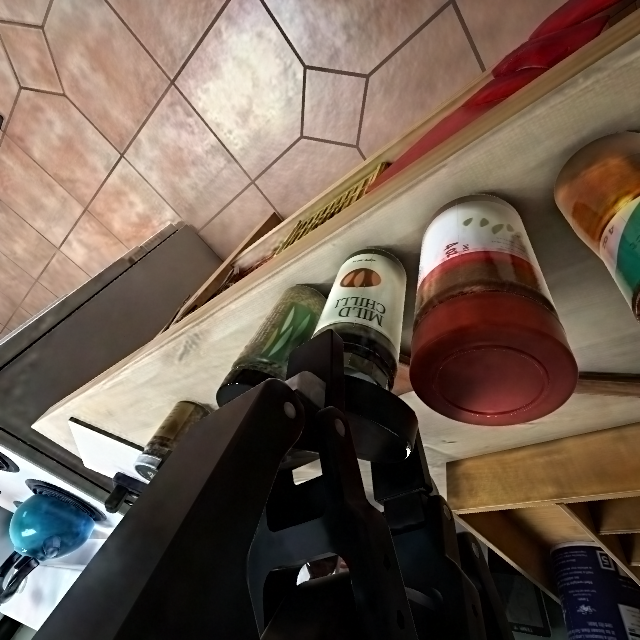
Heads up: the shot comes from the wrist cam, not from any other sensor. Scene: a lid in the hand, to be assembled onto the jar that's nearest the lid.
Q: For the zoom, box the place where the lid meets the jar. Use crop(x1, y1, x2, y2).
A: crop(190, 250, 470, 530)
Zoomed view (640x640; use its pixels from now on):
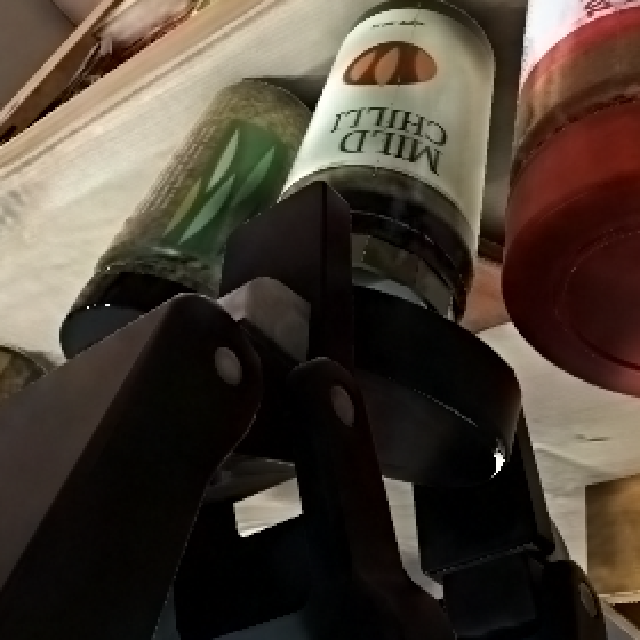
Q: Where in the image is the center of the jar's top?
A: (349, 330)
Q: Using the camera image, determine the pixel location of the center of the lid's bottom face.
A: (376, 359)
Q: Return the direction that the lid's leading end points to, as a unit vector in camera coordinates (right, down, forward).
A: [0.34, -0.74, 0.57]
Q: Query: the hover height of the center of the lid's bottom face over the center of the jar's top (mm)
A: 22 mm
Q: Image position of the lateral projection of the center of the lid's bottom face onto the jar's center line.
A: (326, 418)
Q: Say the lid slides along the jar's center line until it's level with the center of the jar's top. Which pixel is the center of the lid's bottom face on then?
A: (396, 267)
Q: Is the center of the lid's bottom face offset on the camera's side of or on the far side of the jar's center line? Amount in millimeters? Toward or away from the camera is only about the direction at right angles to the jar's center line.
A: camera's side, 23 mm
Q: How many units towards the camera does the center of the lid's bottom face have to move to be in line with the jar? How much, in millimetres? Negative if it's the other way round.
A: -23
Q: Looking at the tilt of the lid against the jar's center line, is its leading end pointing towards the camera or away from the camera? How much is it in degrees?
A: towards, 12°
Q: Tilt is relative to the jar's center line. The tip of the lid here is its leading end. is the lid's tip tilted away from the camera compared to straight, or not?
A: no
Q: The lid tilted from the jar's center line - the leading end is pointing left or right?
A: right
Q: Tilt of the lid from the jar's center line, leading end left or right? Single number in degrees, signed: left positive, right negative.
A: -5
